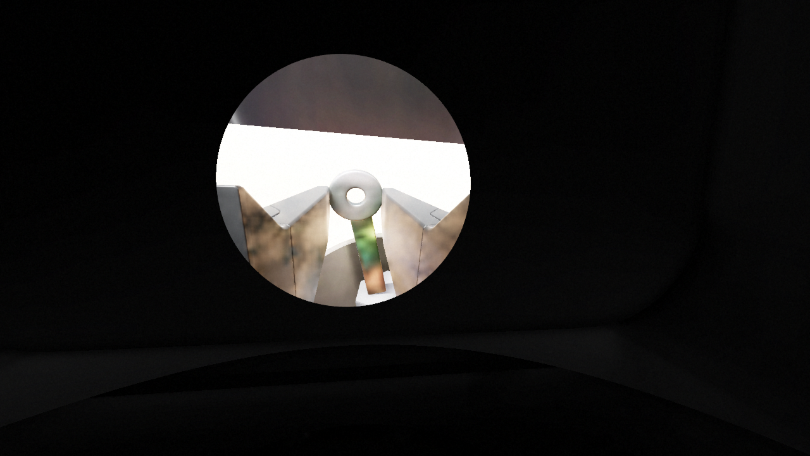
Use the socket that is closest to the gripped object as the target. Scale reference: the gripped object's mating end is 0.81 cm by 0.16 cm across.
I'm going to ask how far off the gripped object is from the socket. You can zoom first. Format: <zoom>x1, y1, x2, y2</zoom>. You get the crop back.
<zoom>320, 210, 430, 320</zoom>
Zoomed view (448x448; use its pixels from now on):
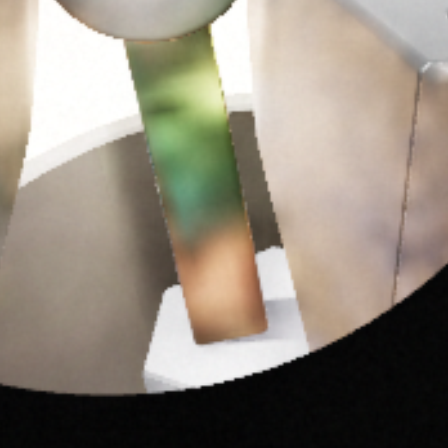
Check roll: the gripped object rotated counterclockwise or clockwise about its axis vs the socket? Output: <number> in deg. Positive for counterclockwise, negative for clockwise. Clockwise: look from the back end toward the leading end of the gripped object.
10
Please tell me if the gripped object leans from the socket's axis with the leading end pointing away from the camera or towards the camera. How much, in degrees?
3° away
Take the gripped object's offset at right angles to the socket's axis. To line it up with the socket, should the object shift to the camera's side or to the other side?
the other side
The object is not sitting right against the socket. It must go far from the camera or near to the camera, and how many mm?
Far from the camera, by 2.7 mm.
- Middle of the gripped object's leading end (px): (232, 338)
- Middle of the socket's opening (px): (263, 320)
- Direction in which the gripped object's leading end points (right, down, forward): [0.13, 0.86, 0.49]
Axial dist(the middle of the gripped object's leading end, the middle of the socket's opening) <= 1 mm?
Yes
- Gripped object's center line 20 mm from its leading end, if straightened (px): (200, 175)
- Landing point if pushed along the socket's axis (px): (233, 341)
